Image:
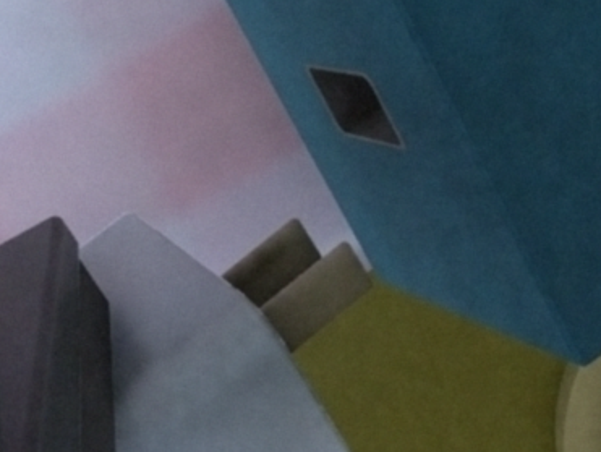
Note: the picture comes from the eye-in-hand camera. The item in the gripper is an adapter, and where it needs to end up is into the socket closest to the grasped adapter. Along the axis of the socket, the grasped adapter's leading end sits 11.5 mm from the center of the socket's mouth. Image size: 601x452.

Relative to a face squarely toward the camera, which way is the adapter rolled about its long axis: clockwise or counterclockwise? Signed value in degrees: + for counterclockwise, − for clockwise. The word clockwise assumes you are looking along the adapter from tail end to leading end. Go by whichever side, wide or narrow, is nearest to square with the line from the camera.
-27
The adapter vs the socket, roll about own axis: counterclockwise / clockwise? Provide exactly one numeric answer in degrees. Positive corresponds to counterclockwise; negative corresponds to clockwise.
-5
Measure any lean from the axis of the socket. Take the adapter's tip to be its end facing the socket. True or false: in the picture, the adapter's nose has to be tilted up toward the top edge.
False
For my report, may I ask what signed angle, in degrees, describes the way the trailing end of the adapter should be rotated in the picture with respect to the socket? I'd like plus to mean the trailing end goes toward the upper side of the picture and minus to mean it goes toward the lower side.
+2°
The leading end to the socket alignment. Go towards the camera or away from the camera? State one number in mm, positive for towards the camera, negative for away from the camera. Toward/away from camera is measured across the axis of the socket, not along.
0
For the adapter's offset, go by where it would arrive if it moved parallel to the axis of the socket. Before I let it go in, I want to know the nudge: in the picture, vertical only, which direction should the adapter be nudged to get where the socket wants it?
Up
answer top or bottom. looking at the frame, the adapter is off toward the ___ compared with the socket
bottom
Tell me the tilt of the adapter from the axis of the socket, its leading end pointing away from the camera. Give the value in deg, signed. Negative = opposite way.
-2
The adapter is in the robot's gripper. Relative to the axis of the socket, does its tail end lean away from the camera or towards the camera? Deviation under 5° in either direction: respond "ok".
ok
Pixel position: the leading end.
(336, 248)
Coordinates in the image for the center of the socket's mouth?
(353, 105)
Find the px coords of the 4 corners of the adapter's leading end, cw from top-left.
(297, 212), (350, 240), (377, 287), (323, 256)
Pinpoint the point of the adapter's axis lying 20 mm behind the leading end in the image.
(200, 350)
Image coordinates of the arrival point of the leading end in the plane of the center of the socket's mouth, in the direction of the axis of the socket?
(414, 194)
